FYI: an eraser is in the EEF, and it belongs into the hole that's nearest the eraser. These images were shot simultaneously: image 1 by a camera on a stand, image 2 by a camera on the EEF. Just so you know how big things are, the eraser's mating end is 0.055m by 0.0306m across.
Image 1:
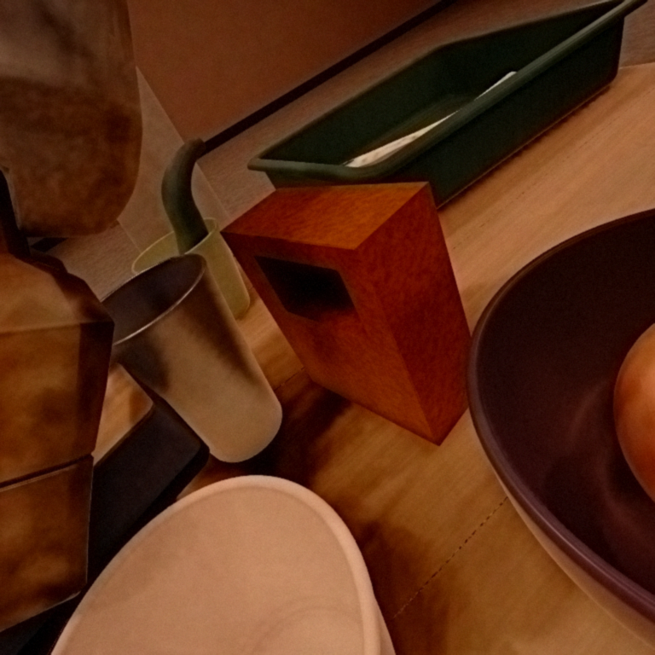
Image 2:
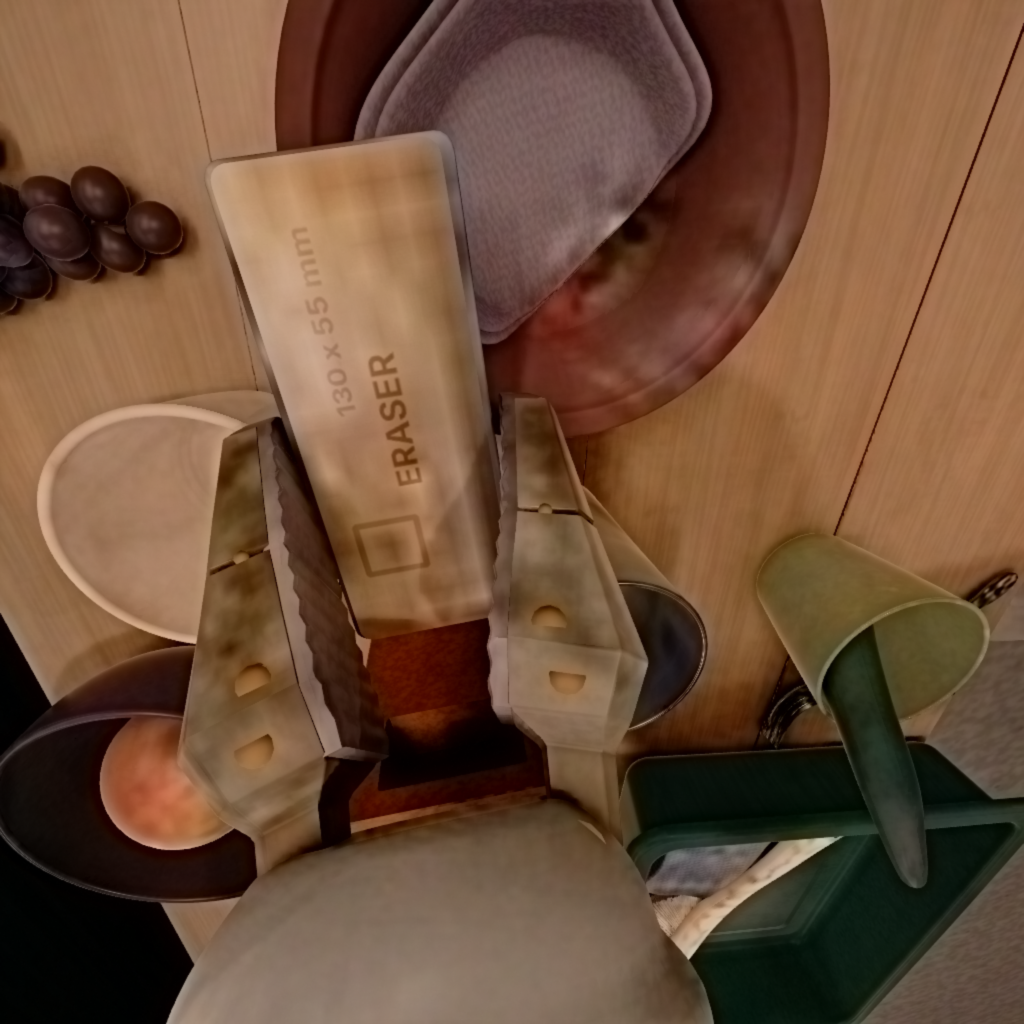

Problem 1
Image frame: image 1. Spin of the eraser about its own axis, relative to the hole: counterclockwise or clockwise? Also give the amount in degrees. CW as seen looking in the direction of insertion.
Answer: 1° counterclockwise

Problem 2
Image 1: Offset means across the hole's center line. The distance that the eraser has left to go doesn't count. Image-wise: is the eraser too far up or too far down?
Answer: Too far up

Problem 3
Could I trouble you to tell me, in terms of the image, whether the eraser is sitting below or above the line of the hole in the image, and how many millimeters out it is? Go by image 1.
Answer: Above, 7 mm

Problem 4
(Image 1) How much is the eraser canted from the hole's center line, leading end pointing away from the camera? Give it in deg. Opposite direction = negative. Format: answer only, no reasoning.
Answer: -3

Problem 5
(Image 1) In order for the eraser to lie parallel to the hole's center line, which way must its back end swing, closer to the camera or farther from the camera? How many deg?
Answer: 3° closer

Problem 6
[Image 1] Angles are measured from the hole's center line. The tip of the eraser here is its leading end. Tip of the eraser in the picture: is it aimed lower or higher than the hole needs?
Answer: higher

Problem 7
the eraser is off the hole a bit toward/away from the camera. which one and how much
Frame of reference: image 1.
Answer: away, 9 mm

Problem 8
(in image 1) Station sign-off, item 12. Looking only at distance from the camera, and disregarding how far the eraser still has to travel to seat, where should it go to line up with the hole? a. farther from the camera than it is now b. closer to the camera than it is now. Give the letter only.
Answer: b
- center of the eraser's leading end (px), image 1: (162, 402)
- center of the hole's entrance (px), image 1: (307, 294)
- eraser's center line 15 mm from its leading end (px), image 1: (131, 432)
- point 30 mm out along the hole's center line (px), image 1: (257, 340)
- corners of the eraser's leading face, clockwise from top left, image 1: (116, 358), (166, 400), (214, 452), (155, 404)
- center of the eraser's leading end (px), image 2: (443, 601)
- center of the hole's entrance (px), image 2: (452, 738)
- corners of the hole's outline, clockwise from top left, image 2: (386, 718), (516, 692), (527, 761), (377, 791)
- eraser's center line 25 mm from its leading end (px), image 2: (428, 538)
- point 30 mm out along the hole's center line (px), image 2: (436, 688)
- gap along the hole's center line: 72 mm
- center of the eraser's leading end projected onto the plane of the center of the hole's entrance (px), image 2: (479, 735)
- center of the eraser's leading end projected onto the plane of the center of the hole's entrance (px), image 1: (291, 288)

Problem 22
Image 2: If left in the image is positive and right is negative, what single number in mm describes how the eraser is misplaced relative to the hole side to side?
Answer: -11 mm
